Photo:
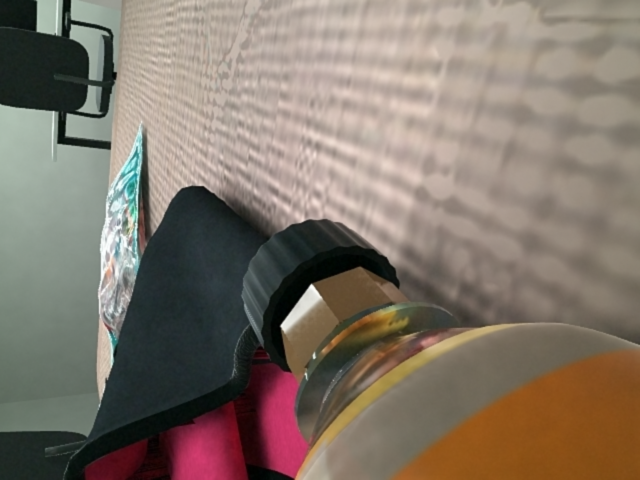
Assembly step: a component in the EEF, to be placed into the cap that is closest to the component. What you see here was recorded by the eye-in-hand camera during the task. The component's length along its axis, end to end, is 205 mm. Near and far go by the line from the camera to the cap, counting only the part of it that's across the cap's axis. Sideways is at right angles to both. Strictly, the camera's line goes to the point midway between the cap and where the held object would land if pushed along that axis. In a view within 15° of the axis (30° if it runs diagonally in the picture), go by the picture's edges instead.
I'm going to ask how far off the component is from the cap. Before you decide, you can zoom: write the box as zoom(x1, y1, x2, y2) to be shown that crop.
zoom(240, 120, 600, 480)
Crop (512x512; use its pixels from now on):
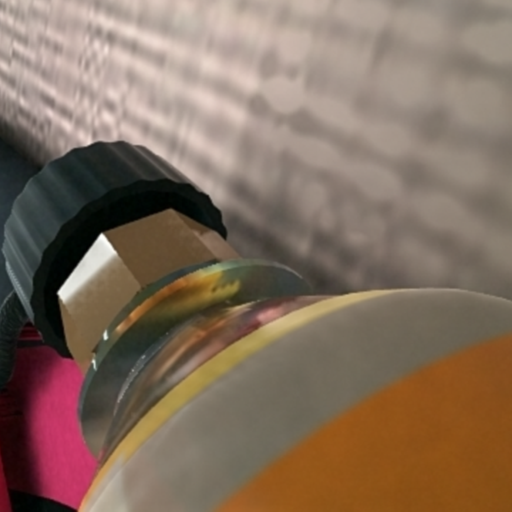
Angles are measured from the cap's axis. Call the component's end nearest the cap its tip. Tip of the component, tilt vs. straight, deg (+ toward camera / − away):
2°
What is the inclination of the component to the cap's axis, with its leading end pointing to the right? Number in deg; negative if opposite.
2
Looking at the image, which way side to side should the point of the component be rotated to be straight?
Left
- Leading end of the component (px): (142, 288)
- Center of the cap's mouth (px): (134, 276)
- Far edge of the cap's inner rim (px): (175, 326)
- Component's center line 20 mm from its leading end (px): (217, 391)
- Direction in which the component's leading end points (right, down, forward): [-0.41, -0.48, 0.78]
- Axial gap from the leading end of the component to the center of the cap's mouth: 3 mm
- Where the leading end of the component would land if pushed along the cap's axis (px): (134, 278)
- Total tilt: 3°
